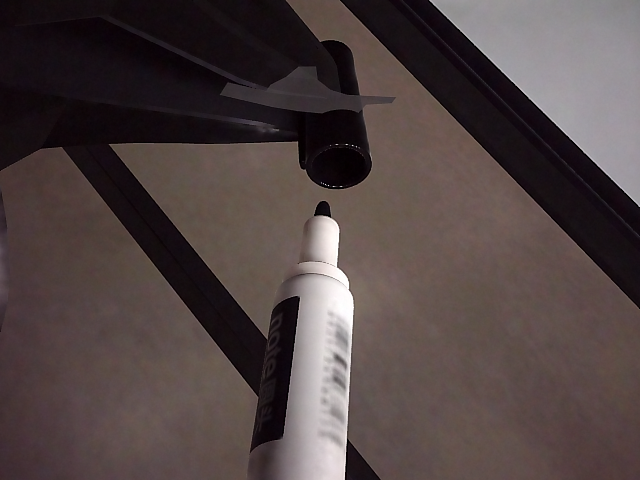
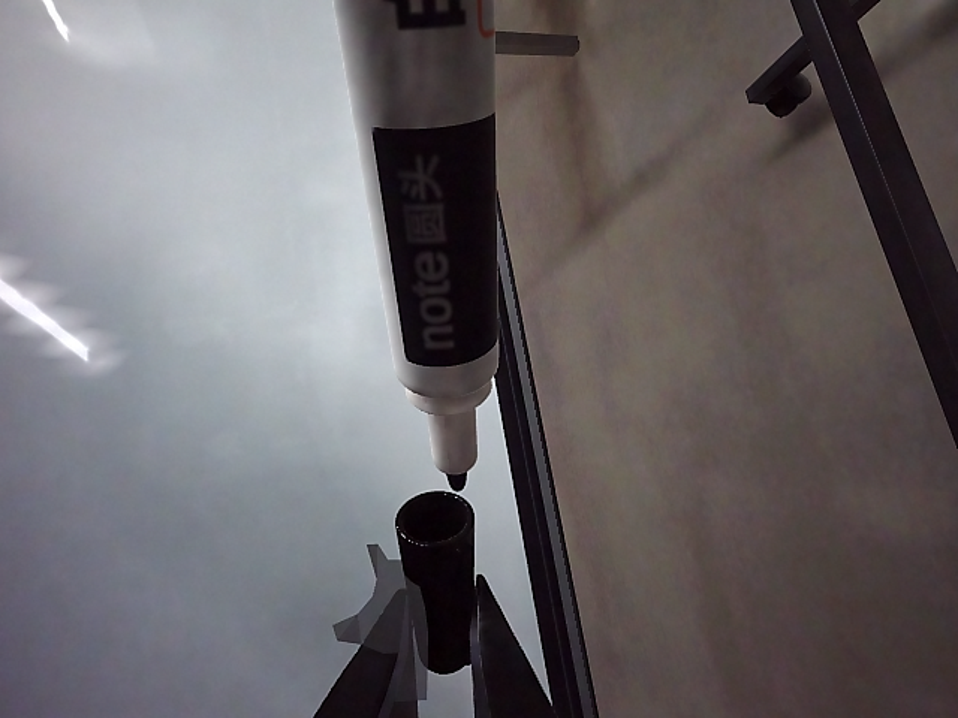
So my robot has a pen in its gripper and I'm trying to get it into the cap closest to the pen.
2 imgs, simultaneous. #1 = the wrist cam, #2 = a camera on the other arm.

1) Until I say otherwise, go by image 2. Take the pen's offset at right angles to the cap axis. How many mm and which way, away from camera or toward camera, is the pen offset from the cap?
1.6 mm toward the camera.
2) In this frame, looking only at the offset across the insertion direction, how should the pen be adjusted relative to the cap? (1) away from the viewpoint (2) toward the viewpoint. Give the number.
1
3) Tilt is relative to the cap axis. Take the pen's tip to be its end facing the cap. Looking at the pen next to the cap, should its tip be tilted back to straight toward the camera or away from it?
Its tip should be tilted back toward the camera.
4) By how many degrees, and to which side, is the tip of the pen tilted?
2° to the right
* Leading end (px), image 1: (324, 202)
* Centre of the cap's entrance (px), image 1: (338, 167)
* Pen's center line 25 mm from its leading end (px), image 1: (314, 292)
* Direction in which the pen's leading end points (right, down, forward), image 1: [0.07, -0.71, 0.70]
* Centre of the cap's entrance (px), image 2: (434, 516)
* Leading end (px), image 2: (458, 489)
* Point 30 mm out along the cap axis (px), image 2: (424, 369)
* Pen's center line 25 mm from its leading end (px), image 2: (447, 374)
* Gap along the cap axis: 7.2 mm
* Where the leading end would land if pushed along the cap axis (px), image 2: (459, 520)
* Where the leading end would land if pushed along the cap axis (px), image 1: (322, 177)
